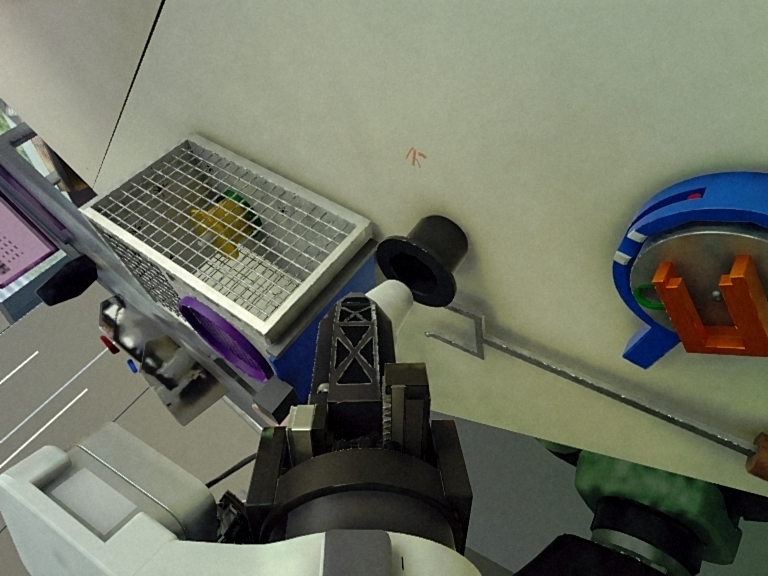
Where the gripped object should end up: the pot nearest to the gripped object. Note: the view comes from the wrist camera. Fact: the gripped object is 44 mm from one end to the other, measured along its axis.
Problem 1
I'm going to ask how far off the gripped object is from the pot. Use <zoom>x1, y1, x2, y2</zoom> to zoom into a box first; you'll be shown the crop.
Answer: <zoom>360, 240, 470, 350</zoom>
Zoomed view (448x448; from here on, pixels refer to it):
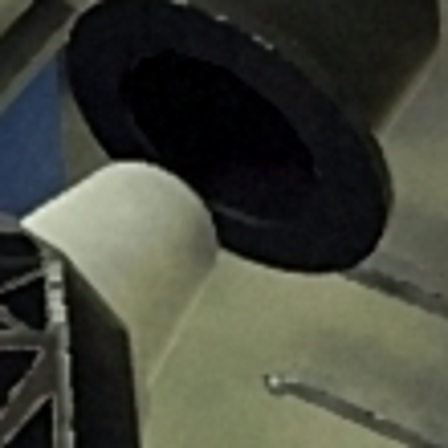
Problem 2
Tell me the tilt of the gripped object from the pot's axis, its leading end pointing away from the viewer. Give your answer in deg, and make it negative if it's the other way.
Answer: +21
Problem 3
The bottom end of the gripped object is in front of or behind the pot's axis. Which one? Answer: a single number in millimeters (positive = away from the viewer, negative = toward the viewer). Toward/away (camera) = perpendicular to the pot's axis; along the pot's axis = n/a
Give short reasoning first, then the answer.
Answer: Leading end at (148, 230), pot at (218, 142)
Gap along the axis ≈ 15.4 mm
Pushed straight in, it lands at (213, 150)
Its miss has a component of 9.7 px away from the viewer
Scale that way ≈ 3.85 px/mm
Offset = 9.7 / 3.85 = 2.5 mm
=> +2.5
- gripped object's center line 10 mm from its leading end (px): (112, 268)
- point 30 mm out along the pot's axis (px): (88, 303)
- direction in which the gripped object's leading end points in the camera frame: [0.47, -0.47, 0.75]
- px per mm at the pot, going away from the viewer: 3.9
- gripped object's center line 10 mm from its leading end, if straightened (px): (105, 284)
